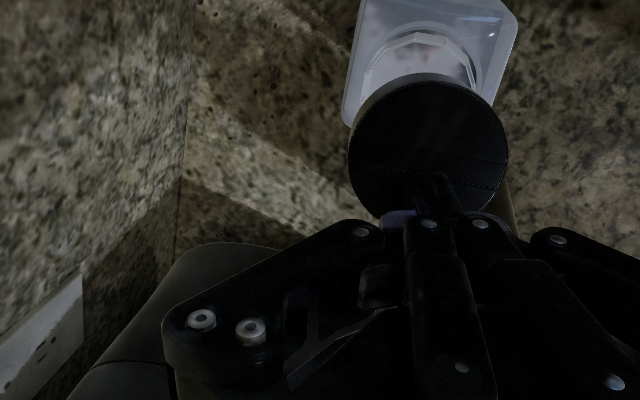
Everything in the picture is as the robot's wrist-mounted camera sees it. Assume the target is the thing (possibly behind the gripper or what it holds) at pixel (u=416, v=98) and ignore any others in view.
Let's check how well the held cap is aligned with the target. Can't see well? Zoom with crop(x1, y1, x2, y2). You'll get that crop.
crop(250, 0, 520, 270)
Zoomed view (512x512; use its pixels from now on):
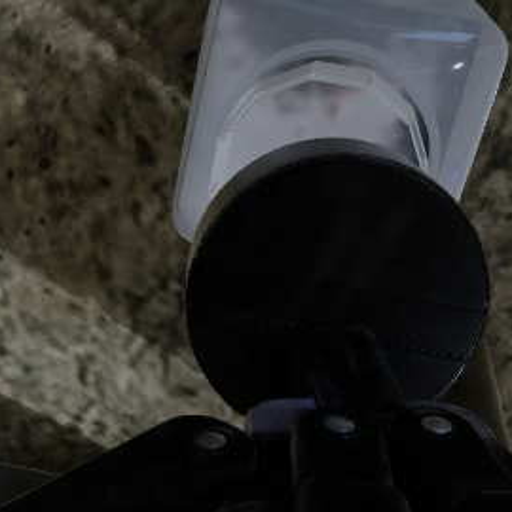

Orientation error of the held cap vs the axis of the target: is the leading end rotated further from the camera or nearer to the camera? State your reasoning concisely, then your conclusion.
Leading end at (322,275)
20 mm back along its center line: (334,307)
If it were straight, that would be at (315,314)
The difference has a component of 9.4 px nearer to the camera
At about 5.04 px/mm, that's 9.4 / 5.04 = 1.9 mm
Its tail end leans asin(1.9 / 20) = 5° that way, so its leading end points further from the camera
So: further

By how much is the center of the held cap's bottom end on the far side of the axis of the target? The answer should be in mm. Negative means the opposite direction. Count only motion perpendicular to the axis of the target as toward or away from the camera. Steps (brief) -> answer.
Leading end at (322,275), target at (315,186)
Gap along the axis ≈ 28.8 mm
Pushed straight on, it lands at (329,231)
Its miss has a component of 42.0 px further from the camera
Scale that way ≈ 4.29 px/mm
Offset = 42.0 / 4.29 = 9.8 mm
So: 9.8

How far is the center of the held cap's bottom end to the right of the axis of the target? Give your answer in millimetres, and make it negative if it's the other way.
5.3

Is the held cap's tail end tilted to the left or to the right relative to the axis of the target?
right

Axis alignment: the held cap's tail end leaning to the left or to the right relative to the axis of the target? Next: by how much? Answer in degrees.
right, 9°

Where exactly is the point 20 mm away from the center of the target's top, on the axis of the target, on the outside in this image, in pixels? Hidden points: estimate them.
(308,212)

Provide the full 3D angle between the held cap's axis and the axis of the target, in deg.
10°
